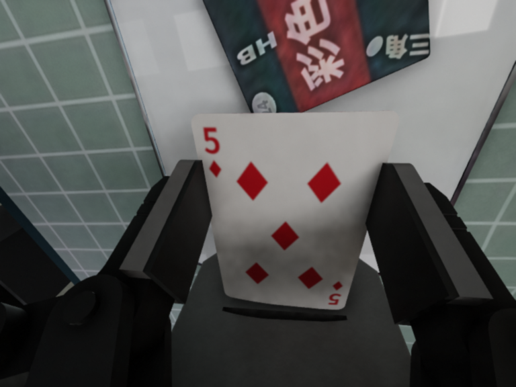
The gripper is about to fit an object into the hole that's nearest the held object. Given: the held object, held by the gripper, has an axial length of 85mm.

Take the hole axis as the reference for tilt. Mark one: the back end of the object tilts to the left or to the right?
right

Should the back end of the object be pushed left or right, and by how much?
Left, 3°

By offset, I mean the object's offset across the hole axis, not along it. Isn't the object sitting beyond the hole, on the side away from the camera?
Yes

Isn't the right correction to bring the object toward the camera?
Yes
